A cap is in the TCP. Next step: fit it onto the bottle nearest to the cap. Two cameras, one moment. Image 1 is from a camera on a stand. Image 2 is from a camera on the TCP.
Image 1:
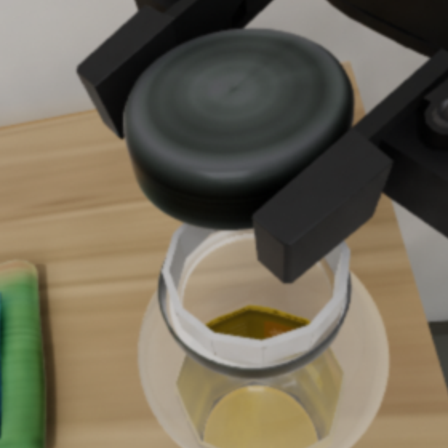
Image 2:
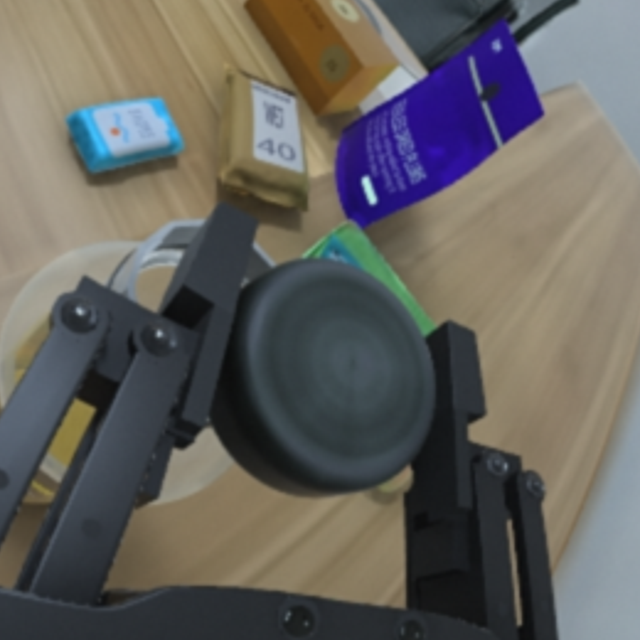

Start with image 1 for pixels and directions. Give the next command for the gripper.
Tilt the cap's back end 2° left, pivoting on its leading end. Shift the cap 2.2 mm right and 21.5 mm towards the camera. Then guide it straight on.
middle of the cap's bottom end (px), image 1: (234, 147)
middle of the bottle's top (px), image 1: (252, 261)
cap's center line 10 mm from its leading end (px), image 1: (233, 104)
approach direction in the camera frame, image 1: [0.20, 0.45, 0.87]
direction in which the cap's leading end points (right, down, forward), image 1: [0.16, 0.46, 0.87]
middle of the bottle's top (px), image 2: (217, 300)
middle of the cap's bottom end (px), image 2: (308, 383)
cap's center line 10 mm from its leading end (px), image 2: (342, 369)
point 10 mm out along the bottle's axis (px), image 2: (242, 280)
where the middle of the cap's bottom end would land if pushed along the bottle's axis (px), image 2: (282, 394)
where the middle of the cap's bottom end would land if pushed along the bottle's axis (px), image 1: (236, 178)
